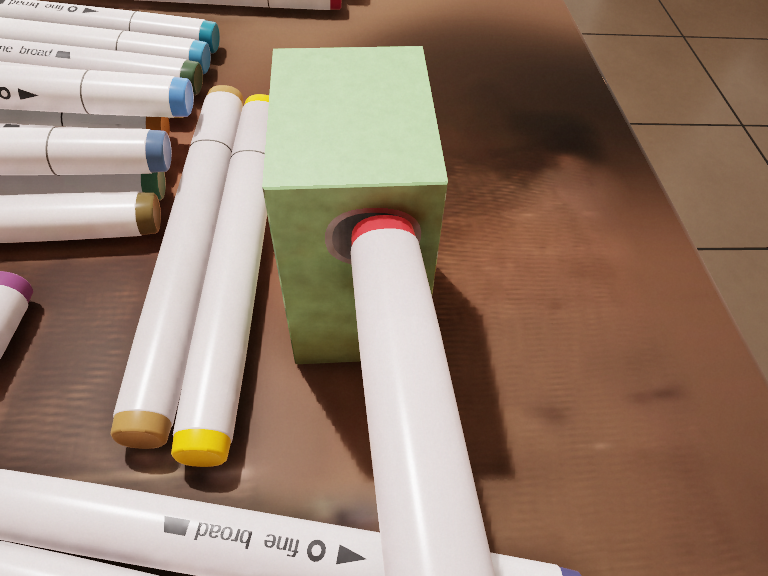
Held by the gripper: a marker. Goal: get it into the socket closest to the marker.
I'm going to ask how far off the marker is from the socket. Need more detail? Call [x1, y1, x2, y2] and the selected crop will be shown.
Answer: [190, 140, 530, 480]
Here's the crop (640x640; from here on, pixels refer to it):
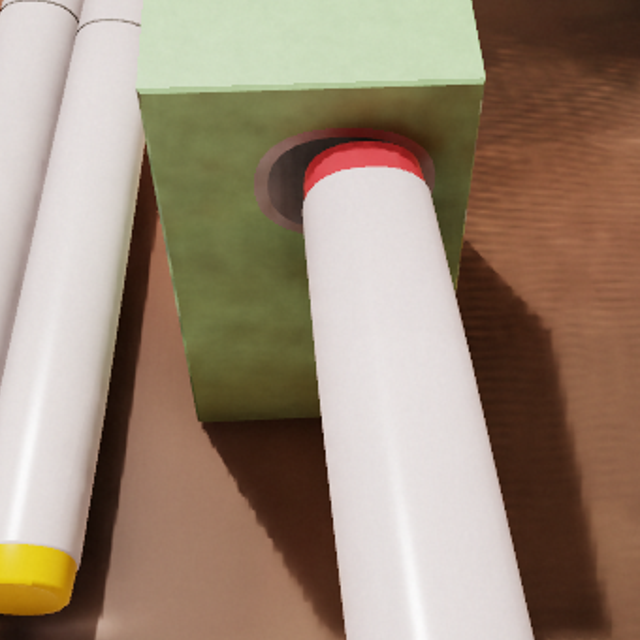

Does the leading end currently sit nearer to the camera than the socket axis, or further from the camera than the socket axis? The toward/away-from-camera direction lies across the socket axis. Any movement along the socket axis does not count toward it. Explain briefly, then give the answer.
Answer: Leading end at [361, 176], socket at [344, 185]
Gap along the axis ≈ 1.8 mm
Pushed straight in, it lands at [360, 165]
Its miss has a component of 18.7 px nearer to the camera
Scale that way ≈ 5.47 px/mm
Offset = 18.7 / 5.47 = 3.4 mm
Final answer: nearer

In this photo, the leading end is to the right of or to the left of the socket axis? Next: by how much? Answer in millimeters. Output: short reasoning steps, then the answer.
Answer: Leading end at [361, 176], socket at [344, 185]
Gap along the axis ≈ 1.8 mm
Pushed straight in, it lands at [360, 165]
Its miss has a component of 17.4 px to the right
Scale that way ≈ 8.07 px/mm
Offset = 17.4 / 8.07 = 2.2 mm
Final answer: right, 2.2 mm

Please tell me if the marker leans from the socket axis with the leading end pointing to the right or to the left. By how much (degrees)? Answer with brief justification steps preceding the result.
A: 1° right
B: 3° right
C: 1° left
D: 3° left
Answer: Leading end at [361, 176]
50 mm back along its center line: [423, 542]
If it were straight, that would be at [395, 563]
The difference has a component of 28.9 px to the right
At about 10.61 px/mm, that's 28.9 / 10.61 = 2.7 mm
Its tail end leans asin(2.7 / 50) = 3° that way, so its leading end points to the left
Final answer: D

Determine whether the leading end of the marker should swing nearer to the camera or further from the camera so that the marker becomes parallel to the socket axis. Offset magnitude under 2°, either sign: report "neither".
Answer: nearer

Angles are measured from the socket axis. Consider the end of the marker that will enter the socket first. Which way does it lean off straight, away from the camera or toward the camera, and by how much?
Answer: Away from the camera, 4°

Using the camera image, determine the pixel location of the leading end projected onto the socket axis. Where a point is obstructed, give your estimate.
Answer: [345, 196]
